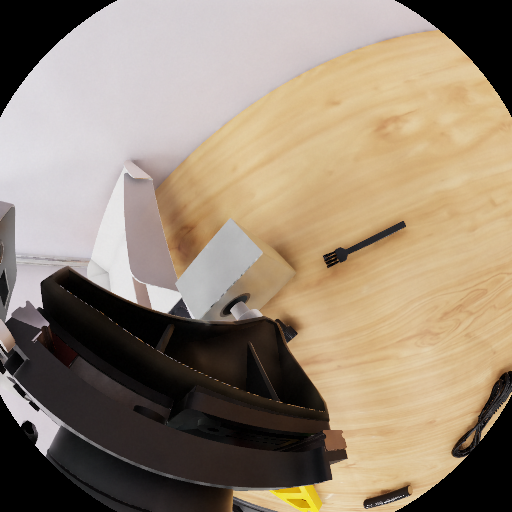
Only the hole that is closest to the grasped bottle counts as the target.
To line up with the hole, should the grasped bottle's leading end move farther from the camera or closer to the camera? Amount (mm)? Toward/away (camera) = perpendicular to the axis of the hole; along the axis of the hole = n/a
Unclear from this view: probably between 5 mm closer and 5 mm farther. A closer look or another angle would help.
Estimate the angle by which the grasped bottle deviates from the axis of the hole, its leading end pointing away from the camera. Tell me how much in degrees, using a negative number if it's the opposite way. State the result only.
+3
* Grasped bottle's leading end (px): [236, 306]
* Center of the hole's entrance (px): [235, 305]
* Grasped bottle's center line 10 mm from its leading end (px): [245, 317]
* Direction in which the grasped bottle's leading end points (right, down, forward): [-0.61, -0.62, 0.49]
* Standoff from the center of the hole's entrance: 3 mm
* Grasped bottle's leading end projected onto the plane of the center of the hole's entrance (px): [235, 304]
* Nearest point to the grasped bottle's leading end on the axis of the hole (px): [237, 308]
